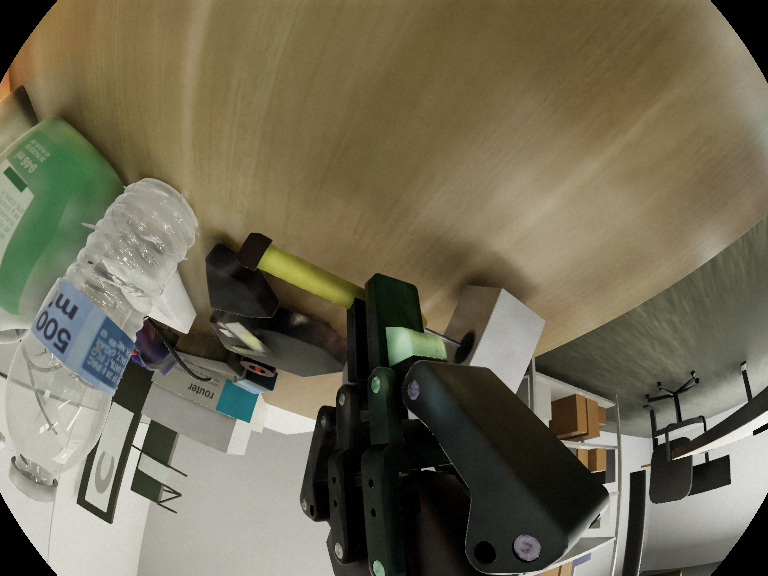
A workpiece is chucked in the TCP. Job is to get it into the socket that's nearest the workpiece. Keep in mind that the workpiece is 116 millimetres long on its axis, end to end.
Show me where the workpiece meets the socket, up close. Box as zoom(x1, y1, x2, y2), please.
zoom(400, 280, 500, 380)
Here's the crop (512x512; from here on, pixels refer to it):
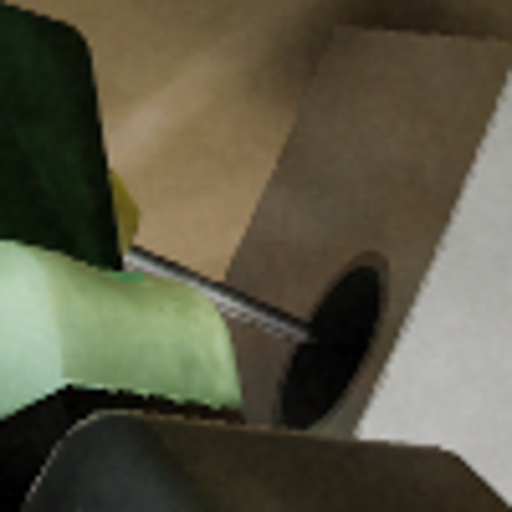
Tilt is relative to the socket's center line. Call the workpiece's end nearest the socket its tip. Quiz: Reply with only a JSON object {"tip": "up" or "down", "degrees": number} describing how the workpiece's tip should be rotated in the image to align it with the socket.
{"tip": "down", "degrees": 2.3}
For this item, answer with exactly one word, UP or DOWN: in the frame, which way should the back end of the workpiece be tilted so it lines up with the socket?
UP
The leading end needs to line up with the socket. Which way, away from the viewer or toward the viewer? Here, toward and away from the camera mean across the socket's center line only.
toward
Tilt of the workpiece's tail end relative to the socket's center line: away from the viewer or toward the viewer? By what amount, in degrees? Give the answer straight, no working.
2.6° toward
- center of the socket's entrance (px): (331, 348)
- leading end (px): (316, 339)
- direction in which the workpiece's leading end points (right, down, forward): [0.82, 0.41, 0.41]
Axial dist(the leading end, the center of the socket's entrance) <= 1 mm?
yes
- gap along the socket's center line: 0.1 mm
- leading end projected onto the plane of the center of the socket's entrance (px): (317, 339)
